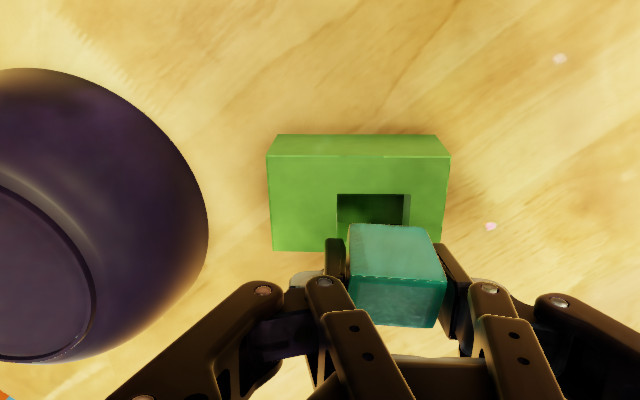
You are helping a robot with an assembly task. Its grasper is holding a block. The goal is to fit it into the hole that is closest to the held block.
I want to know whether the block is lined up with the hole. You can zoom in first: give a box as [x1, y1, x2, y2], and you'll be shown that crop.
[270, 140, 460, 330]
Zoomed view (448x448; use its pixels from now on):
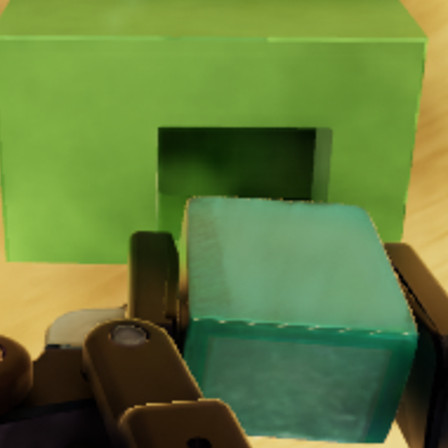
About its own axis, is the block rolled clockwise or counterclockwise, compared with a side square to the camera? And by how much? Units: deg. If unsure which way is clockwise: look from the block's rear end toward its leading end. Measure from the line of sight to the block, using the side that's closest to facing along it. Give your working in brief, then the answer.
Across its leading end, its midline runs from (177, 248) to (357, 261)
Square to the camera, that would run from (178, 268) to (358, 240)
So it's rolled about 16° clockwise
Answer: 16° clockwise
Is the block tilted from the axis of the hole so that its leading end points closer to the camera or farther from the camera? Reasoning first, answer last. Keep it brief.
Leading end at (267, 254)
30 mm back along its center line: (288, 371)
If it were straight, that would be at (284, 358)
The difference has a component of 14.0 px farther from the camera
At about 5.26 px/mm, that's 14.0 / 5.26 = 2.7 mm
Its rear end leans asin(2.7 / 30) = 5° that way, so its leading end points closer to the camera
Answer: Closer
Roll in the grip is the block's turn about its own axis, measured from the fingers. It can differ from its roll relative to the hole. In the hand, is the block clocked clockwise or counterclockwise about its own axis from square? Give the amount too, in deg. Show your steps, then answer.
Across its leading end, its midline runs from (177, 248) to (357, 261)
Square in the fingers, that would run from (177, 250) to (357, 258)
So it's rolled about 2° clockwise
Answer: 2° clockwise
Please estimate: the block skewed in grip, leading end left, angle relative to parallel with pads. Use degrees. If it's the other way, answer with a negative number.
-1
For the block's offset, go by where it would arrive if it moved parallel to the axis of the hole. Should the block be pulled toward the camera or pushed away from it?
pulled
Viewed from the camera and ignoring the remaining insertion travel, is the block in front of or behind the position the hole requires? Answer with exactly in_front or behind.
behind
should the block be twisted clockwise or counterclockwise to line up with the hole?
counterclockwise
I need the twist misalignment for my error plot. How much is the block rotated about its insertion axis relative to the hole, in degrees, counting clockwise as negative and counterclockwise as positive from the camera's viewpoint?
-5°
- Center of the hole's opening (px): (242, 186)
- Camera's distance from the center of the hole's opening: 19.1 cm
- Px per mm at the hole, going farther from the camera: 4.3
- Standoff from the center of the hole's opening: 23.6 mm
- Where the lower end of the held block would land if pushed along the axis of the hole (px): (257, 193)
